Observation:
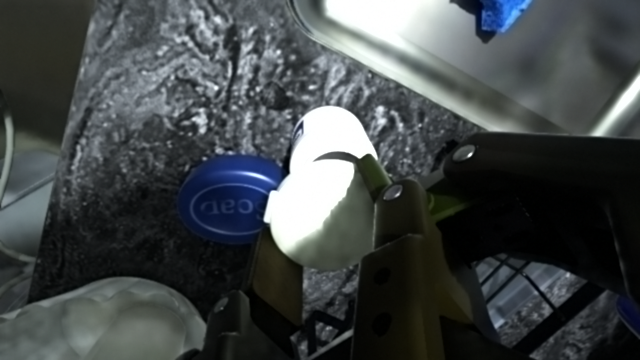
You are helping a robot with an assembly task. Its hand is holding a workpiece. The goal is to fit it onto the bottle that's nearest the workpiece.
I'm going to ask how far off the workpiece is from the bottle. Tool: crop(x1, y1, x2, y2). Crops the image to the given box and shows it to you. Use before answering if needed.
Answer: crop(160, 40, 440, 320)
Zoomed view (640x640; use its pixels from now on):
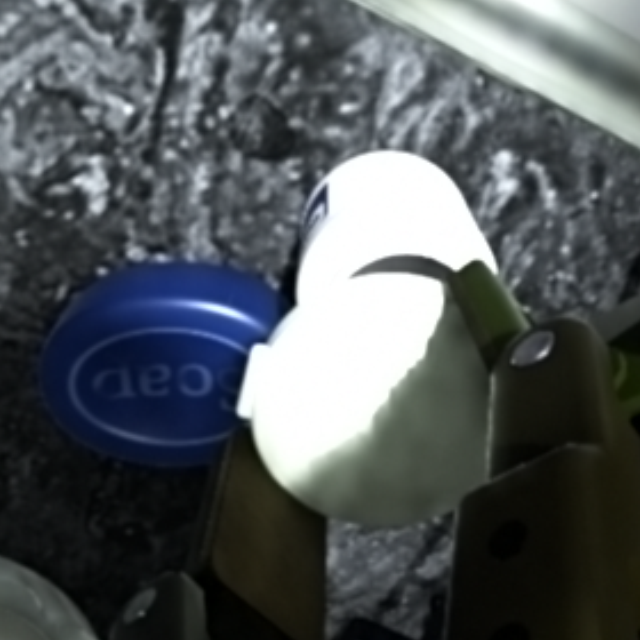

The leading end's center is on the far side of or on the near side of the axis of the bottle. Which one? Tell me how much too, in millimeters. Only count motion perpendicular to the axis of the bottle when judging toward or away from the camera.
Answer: Near side, 10.6 mm

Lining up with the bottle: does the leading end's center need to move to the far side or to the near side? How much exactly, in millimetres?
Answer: Far side, 10.6 mm

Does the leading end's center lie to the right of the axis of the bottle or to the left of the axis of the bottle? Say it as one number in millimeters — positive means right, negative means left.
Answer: -5.7

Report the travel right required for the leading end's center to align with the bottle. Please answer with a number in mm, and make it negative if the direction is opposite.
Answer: +5.7

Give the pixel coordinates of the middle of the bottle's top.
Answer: x=403, y=324

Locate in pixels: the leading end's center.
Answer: x=386, y=394

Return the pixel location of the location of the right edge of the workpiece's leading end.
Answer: x=515, y=371

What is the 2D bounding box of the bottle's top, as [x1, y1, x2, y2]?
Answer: [320, 245, 486, 396]

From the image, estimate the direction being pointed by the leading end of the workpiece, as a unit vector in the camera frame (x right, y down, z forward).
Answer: [-0.05, -0.42, 0.90]

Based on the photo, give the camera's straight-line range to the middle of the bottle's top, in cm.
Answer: 18.3 cm

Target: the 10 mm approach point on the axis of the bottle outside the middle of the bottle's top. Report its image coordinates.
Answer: x=407, y=344

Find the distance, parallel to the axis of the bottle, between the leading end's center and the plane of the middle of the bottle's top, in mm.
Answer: 46.9 mm

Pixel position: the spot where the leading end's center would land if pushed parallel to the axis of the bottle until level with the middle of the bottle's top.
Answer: x=370, y=286
